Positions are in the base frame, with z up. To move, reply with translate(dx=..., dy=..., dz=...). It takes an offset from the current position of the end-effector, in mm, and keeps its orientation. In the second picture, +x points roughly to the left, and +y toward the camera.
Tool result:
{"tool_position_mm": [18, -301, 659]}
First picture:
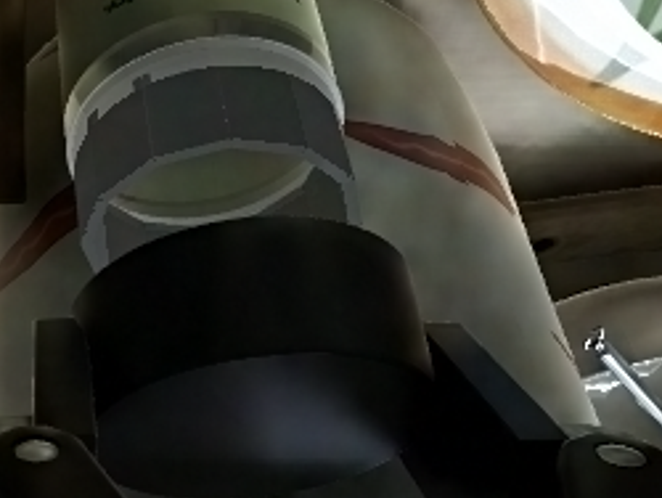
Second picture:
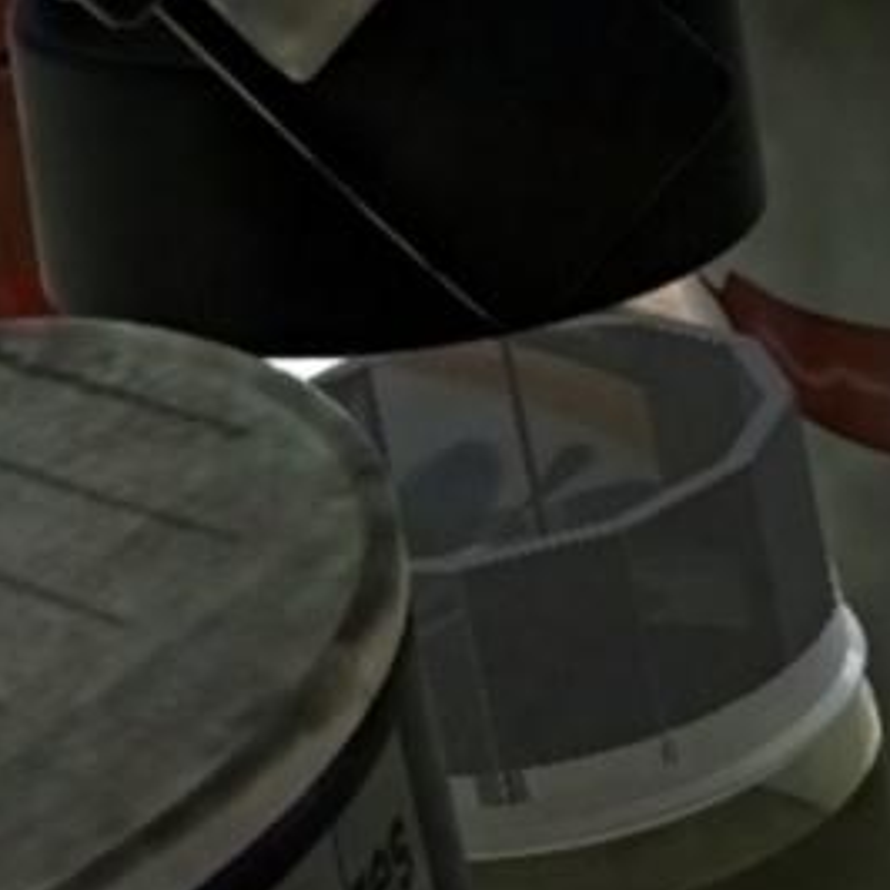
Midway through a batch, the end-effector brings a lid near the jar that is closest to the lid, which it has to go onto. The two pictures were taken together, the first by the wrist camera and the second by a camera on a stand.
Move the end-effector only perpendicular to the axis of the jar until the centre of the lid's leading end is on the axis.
translate(dx=-2, dy=-1, dz=0)
